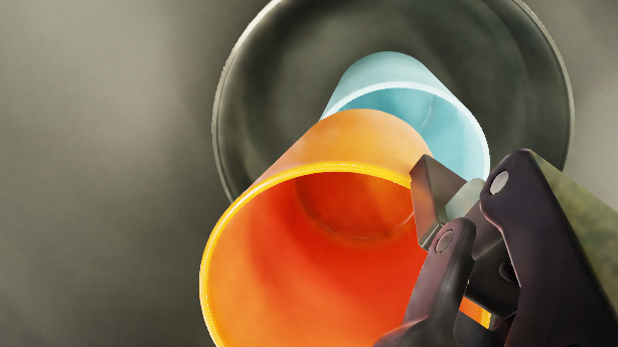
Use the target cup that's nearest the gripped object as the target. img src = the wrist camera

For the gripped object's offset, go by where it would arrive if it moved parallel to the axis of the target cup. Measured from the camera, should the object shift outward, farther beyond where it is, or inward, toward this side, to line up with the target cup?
Outward

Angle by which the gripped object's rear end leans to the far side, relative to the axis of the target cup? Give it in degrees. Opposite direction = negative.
-4

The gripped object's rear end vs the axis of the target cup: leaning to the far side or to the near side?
Near side

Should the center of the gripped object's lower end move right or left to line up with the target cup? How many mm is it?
14.0 mm right

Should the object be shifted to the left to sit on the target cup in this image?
No

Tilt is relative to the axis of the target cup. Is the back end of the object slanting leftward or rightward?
It slants leftward.

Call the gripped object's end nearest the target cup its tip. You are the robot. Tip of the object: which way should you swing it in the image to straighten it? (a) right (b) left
b

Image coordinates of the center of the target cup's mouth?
(397, 168)

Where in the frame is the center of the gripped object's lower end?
(362, 176)

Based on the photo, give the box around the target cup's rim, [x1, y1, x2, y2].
[310, 87, 483, 243]

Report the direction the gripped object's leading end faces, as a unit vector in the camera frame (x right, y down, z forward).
[0.11, -0.27, 0.96]

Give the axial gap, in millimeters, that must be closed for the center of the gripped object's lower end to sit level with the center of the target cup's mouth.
30.4 mm

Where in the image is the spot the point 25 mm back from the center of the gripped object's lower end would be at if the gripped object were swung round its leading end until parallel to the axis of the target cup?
(364, 209)

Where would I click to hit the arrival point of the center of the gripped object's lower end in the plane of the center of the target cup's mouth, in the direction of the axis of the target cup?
(361, 143)

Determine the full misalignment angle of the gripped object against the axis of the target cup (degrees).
6
